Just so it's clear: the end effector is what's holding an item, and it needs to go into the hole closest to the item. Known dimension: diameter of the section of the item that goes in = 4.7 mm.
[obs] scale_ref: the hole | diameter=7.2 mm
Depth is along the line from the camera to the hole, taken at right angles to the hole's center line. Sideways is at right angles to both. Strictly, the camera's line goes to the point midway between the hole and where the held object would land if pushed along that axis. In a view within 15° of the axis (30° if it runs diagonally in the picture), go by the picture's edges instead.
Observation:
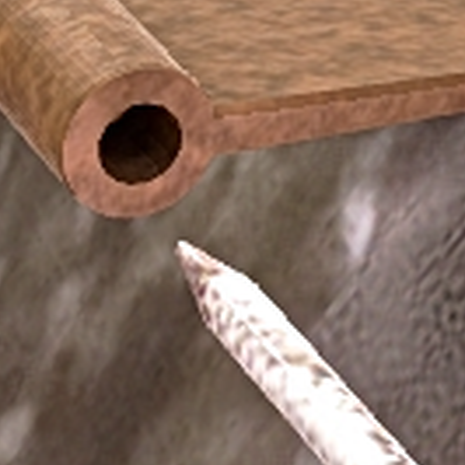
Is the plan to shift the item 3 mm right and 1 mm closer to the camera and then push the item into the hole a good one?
Yes. It's already straight, so go ahead.

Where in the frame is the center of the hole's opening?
(140, 144)

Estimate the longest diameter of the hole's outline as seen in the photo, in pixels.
89 px

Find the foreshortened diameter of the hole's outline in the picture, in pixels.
74 px

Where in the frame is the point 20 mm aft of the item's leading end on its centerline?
(292, 377)

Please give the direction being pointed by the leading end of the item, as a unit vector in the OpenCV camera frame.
[-0.51, -0.52, 0.69]

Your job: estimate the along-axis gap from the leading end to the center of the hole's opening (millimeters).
12 mm

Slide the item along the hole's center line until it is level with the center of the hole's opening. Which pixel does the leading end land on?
(122, 180)

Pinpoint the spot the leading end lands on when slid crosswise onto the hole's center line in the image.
(202, 211)
